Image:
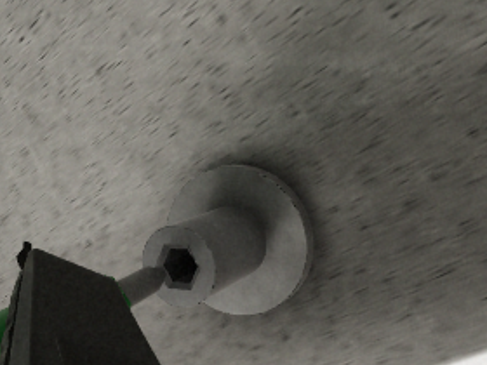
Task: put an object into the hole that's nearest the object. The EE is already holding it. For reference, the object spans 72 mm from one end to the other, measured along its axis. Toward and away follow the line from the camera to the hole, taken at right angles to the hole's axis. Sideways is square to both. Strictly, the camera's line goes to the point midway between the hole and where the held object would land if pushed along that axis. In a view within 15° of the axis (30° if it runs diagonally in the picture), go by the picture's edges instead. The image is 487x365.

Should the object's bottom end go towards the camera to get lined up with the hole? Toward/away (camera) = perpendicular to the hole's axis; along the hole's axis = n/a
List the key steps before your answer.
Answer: Leading end at [161, 273], hole at [177, 266]
Gap along the axis ≈ 2.7 mm
Pushed straight in, it lands at [166, 271]
Its miss has a component of 11.8 px away from the camera
Scale that way ≈ 3.2 px/mm
Offset = 11.8 / 3.2 = 3.7 mm
Answer: yes

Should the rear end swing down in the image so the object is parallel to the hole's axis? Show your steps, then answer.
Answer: Leading end at [161, 273]
10 mm back along its center line: [144, 283]
If it were straight, that would be at [141, 282]
The difference has a component of 1.6 px down in the image
At about 4.07 px/mm, that's 1.6 / 4.07 = 0.4 mm
Its rear end leans asin(0.4 / 10) = 2° that way, so its leading end points up in the image
Answer: no

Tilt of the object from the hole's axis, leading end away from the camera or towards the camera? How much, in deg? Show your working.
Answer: Leading end at [161, 273]
10 mm back along its center line: [144, 283]
If it were straight, that would be at [141, 282]
The difference has a component of 2.4 px towards the camera
At about 3.28 px/mm, that's 2.4 / 3.28 = 0.7 mm
Its rear end leans asin(0.7 / 10) = 4° that way, so its leading end points away from the camera
Answer: away, 4°

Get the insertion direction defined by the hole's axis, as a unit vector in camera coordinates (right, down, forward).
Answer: [0.57, -0.13, 0.81]

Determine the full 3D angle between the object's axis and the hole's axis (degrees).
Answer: 5°
